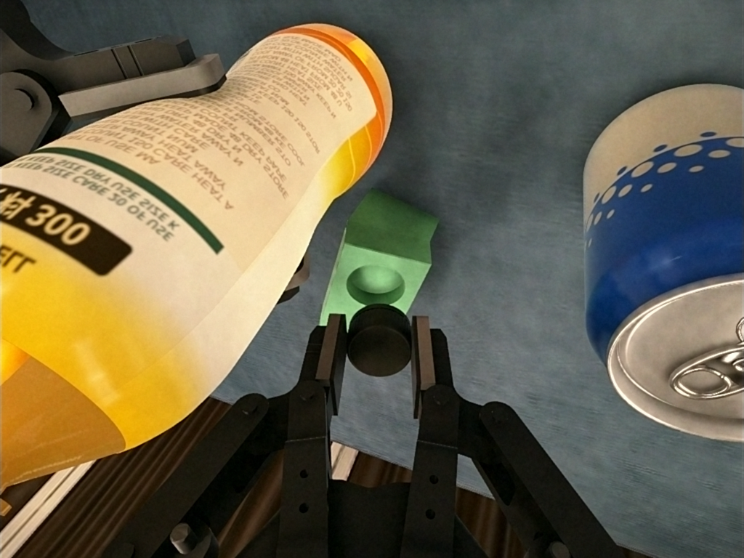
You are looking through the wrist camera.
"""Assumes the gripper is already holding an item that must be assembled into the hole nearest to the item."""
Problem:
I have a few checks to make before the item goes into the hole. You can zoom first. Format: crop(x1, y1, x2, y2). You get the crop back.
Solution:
crop(300, 220, 480, 400)
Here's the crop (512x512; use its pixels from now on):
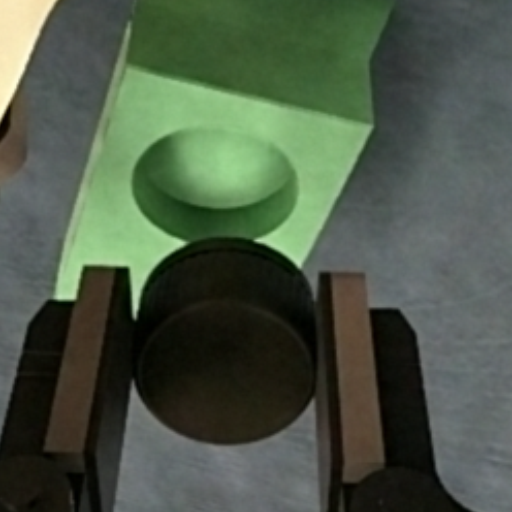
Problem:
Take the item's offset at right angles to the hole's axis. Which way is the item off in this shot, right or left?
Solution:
It's off to the right.
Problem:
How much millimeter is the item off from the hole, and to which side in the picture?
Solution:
3.3 mm to the right
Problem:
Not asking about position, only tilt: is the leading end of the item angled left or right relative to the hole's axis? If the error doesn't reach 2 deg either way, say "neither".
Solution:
neither
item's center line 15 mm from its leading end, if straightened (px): (223, 386)
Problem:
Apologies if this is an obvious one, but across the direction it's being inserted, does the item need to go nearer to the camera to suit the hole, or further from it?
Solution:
further
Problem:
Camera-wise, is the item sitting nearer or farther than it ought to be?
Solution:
nearer
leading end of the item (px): (226, 311)
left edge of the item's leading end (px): (138, 306)
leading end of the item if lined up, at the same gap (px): (206, 316)
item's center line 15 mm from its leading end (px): (226, 368)
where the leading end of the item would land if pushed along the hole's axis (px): (233, 183)
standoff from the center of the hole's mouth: 30.2 mm
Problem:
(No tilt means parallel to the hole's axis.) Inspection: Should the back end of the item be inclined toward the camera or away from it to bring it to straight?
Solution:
The back end should be inclined 15° away from the camera.
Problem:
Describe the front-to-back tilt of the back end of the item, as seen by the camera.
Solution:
Leaning toward the camera
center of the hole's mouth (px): (214, 188)
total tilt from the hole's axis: 15 deg
